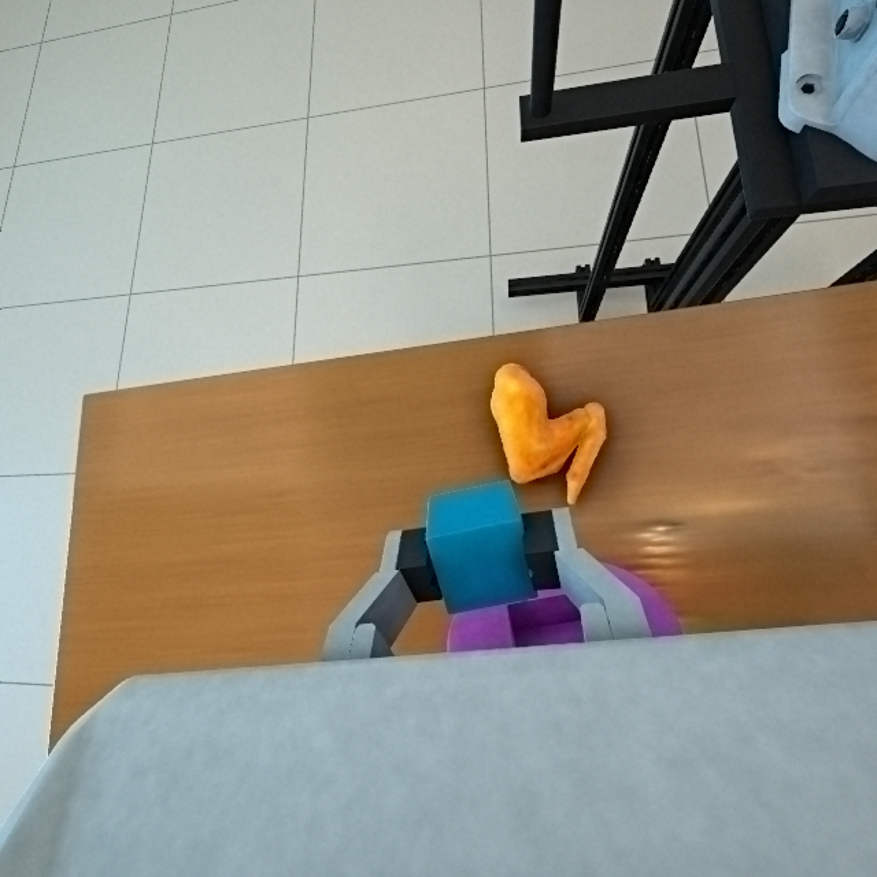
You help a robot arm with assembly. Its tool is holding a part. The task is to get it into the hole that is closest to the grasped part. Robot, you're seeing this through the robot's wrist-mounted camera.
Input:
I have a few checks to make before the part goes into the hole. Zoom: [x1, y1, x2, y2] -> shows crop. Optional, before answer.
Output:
[310, 440, 660, 790]
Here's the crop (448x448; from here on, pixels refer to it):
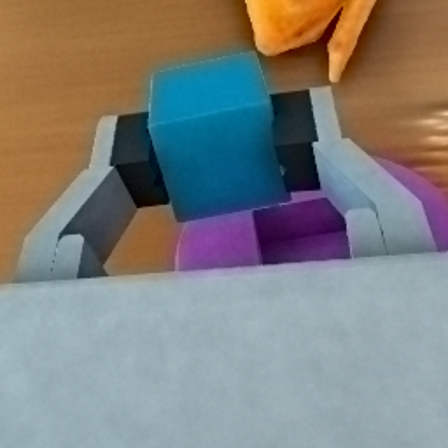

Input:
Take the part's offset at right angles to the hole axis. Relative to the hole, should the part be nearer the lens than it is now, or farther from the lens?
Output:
Farther

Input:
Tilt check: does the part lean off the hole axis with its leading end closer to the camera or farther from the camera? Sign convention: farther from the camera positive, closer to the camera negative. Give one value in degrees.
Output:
-1

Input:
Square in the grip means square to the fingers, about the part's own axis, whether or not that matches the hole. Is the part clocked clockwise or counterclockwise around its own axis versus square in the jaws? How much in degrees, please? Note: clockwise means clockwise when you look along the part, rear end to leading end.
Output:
counterclockwise, 7 degrees

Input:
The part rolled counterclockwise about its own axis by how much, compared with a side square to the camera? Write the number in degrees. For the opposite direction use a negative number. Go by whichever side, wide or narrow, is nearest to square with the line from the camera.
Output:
-4
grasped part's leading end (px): (229, 178)
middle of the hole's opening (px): (314, 239)
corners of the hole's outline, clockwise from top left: (251, 210), (357, 191), (392, 274), (264, 294)
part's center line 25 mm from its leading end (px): (208, 97)
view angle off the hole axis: 45 degrees
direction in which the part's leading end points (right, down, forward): [0.24, 0.91, 0.32]

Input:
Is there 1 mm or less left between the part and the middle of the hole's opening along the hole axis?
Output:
no
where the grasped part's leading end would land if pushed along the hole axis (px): (248, 255)
